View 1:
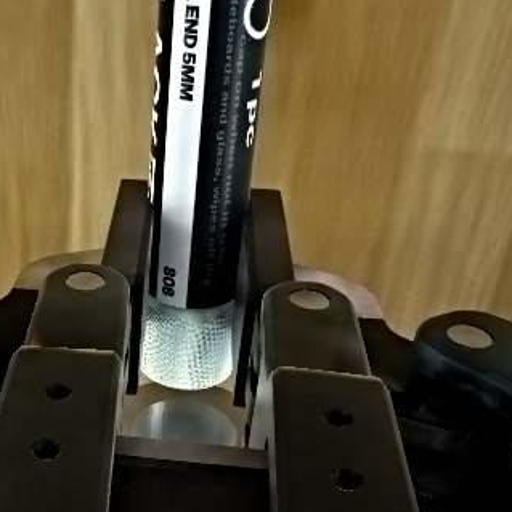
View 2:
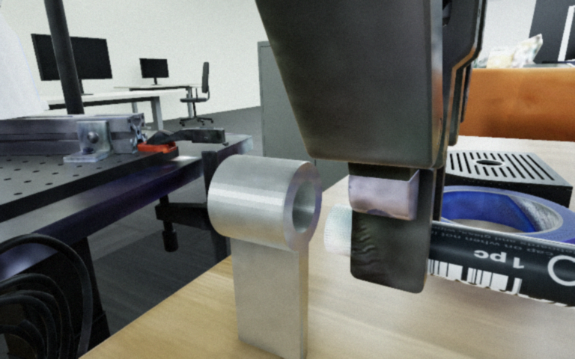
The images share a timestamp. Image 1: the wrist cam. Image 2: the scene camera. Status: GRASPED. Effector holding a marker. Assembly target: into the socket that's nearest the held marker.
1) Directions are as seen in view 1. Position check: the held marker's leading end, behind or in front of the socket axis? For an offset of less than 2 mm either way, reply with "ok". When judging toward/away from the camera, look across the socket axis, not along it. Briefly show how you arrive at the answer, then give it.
View 1: leading end at (184, 362), socket at (183, 431)
View 2: leading end at (333, 227), socket at (304, 206)
Let g be the gap along the axis, d the offset away from view 1's camera, and s the offset to the right in view 1
s ≈ -0.7 mm
In view 1 it looks 12.9 mm out along the axis: 0.78 g + 0.63 d = 12.9
In view 2 it looks 5.8 mm across the axis (down is positive): 0.92 d + 0.39 s = 5.8
Solving: g = 11.2 mm, d = 6.6 mm
Final answer: behind

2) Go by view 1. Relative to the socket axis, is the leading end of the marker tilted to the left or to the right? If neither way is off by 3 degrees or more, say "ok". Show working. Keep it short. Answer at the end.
Leading end at (184, 362)
50 mm back along its center line: (205, 107)
If it were straight, that would be at (199, 108)
The difference has a component of 5.9 px to the right
At about 6.21 px/mm, that's 5.9 / 6.21 = 1.0 mm
Its rear end leans asin(1.0 / 50) = 1° that way, so its leading end points to the left
Final answer: ok

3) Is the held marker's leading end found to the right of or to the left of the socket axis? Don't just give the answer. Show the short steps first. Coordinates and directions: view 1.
Leading end at (184, 362), socket at (183, 431)
Gap along the axis ≈ 11.3 mm
Pushed straight in, it lands at (181, 410)
Its miss has a component of 3.4 px to the left
Scale that way ≈ 5.19 px/mm
Offset = 3.4 / 5.19 = 0.7 mm
Final answer: left
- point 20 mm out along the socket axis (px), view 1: (189, 343)
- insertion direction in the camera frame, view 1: [0.01, 0.88, 0.48]
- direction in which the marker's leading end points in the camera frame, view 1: [-0.01, 0.88, 0.47]
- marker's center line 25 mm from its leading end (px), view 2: (404, 242)
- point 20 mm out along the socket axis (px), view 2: (356, 215)
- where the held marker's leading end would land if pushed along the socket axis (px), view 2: (305, 222)

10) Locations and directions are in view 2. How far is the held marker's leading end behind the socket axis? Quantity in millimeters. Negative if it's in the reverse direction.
3.3

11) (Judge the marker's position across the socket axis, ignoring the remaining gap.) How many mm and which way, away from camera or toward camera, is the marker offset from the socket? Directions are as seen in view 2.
3.3 mm away from the camera.
